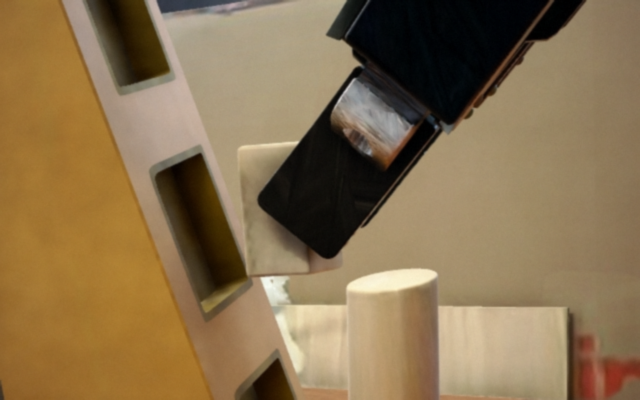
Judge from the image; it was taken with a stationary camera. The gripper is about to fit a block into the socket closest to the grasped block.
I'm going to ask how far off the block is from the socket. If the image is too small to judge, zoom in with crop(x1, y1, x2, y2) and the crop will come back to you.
crop(100, 90, 390, 380)
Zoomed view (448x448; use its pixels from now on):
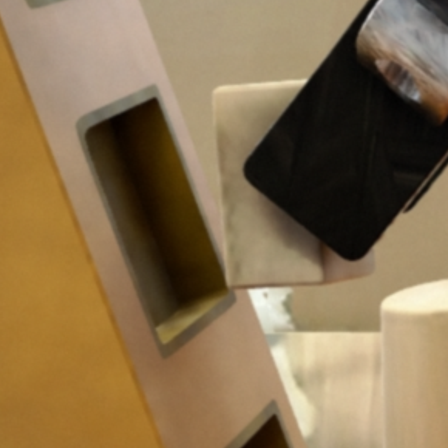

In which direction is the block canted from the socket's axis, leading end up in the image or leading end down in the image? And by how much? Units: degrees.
Up, 13.4 degrees

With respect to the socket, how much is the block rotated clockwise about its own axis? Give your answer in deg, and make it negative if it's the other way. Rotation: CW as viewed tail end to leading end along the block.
9.9
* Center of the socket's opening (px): (159, 215)
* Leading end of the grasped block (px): (249, 186)
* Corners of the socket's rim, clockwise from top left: (80, 130), (156, 96), (230, 293), (162, 346)
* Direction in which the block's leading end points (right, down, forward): [-0.96, 0.08, 0.26]
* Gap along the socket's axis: 15.0 mm
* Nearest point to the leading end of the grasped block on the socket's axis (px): (248, 185)
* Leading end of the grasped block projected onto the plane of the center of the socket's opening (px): (159, 217)
